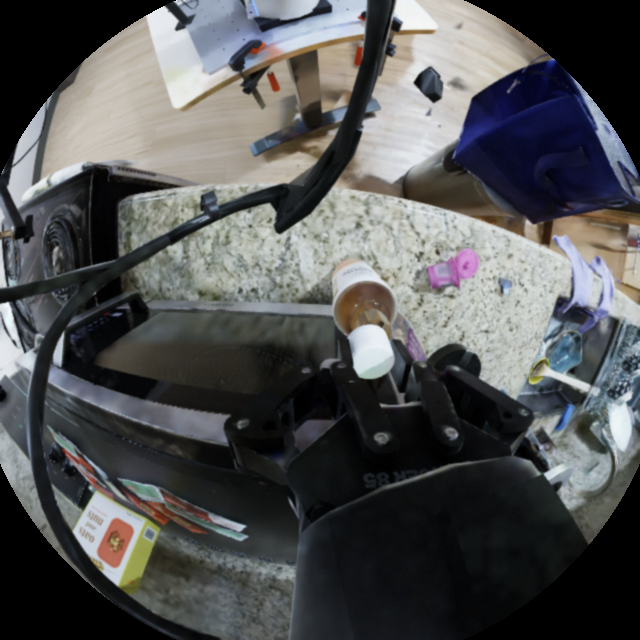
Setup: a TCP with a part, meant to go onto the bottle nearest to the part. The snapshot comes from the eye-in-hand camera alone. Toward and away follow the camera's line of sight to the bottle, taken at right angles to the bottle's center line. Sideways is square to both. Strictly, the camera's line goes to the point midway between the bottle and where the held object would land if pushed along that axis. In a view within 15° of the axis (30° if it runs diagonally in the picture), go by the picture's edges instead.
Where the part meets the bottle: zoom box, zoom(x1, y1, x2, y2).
zoom(310, 290, 420, 400)
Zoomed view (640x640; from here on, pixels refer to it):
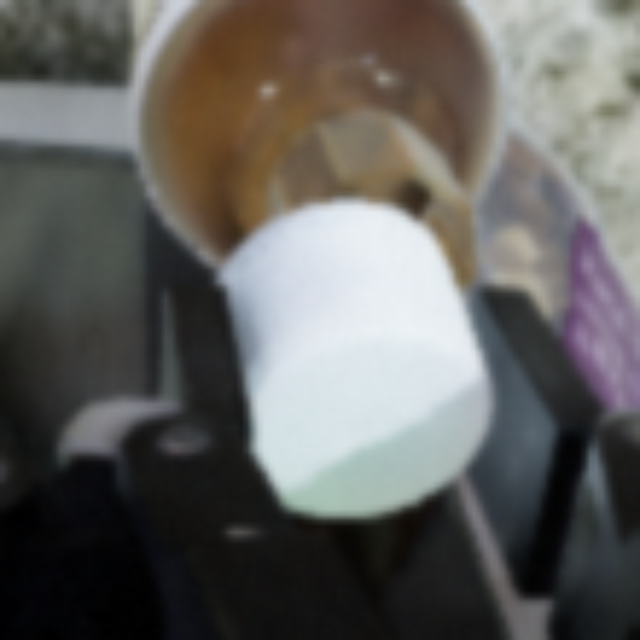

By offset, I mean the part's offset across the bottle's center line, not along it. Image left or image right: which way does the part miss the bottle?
Image left

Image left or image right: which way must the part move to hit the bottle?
Image right

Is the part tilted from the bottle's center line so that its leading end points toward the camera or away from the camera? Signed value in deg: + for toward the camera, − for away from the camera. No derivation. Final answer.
12

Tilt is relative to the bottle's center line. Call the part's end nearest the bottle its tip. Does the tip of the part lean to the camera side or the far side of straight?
It leans to the camera side, by 12°.
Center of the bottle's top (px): (385, 257)
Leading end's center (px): (331, 300)
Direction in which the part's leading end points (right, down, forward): [0.04, -0.56, 0.83]
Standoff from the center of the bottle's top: 7.1 mm
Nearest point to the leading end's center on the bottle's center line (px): (395, 281)
